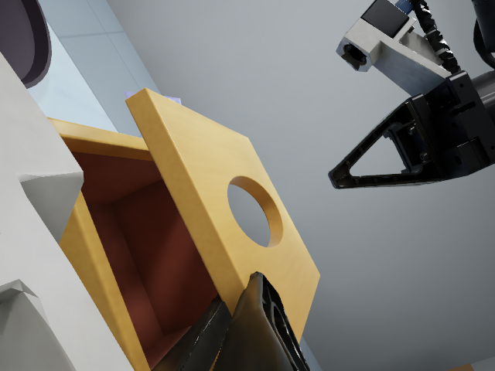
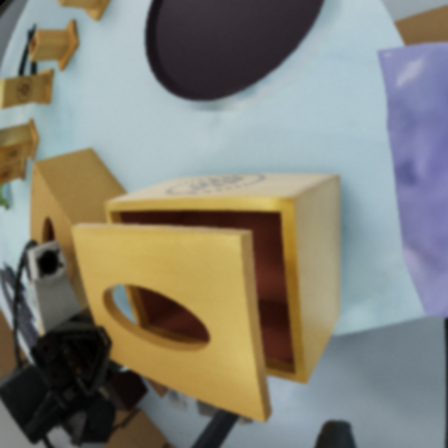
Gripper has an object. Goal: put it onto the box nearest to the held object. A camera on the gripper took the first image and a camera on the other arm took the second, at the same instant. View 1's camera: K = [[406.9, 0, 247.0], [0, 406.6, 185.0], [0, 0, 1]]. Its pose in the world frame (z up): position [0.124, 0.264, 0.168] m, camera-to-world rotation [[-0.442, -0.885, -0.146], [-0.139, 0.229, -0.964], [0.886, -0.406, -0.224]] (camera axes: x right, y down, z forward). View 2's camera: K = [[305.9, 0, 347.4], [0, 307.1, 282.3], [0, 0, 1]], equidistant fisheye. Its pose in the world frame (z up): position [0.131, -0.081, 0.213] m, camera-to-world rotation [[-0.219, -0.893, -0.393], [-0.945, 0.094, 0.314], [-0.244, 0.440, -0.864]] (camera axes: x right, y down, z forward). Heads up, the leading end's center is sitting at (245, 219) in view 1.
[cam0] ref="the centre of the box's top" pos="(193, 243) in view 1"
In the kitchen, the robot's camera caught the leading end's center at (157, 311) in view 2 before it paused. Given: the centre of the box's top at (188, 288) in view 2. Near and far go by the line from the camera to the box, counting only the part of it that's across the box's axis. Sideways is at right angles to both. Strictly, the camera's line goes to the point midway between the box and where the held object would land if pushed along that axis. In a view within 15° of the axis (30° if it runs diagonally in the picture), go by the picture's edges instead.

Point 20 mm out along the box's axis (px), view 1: (227, 228)
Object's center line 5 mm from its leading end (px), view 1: (253, 215)
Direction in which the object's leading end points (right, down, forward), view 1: [-0.86, 0.47, 0.21]
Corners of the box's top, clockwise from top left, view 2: (103, 201), (294, 197), (306, 385), (140, 335)
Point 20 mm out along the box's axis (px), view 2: (168, 303)
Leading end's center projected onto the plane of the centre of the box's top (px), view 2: (188, 287)
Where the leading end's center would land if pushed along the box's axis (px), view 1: (193, 242)
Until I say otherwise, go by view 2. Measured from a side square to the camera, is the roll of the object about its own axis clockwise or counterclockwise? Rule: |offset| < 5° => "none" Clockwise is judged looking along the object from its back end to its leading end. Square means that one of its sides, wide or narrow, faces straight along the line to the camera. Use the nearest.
Clockwise
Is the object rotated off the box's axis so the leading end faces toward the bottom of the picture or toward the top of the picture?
Down
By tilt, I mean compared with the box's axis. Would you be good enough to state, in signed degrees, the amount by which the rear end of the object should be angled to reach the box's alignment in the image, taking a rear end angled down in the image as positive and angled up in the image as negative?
+3°
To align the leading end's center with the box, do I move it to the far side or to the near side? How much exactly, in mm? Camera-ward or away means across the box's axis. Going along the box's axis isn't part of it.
Far side, 0.2 mm
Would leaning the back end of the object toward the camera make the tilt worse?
Yes
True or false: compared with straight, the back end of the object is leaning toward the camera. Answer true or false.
true
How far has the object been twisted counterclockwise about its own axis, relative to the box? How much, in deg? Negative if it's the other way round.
0
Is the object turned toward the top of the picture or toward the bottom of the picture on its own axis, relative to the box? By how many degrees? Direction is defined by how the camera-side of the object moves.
0°
